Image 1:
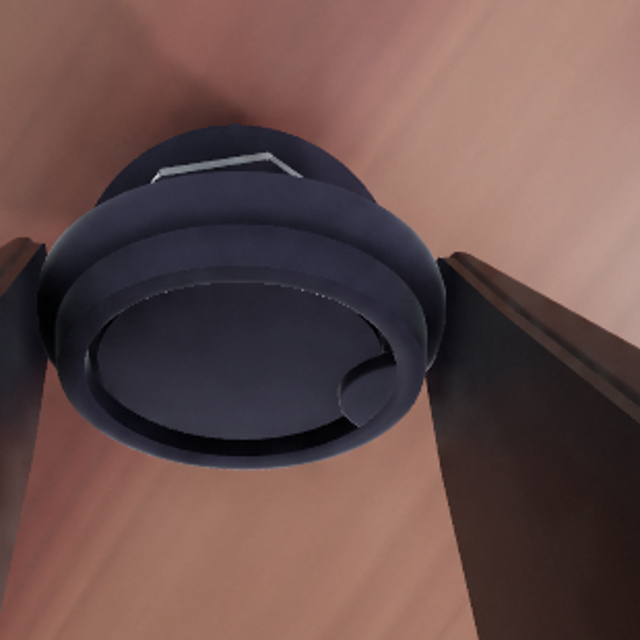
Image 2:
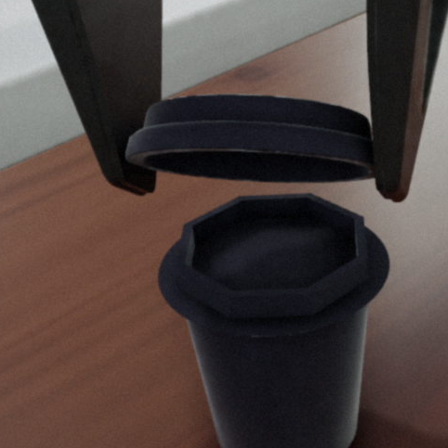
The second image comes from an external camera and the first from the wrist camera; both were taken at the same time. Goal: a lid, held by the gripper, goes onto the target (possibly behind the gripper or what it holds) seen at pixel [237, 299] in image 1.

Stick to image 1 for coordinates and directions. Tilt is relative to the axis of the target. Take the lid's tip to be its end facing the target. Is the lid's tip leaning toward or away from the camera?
It's leaning toward the camera.

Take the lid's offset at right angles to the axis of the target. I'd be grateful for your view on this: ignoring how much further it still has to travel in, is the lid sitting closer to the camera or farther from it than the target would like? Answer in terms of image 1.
closer

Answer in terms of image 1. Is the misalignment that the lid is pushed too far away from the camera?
No

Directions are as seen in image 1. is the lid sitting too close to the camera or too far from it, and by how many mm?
too close to the camera, 4.3 mm
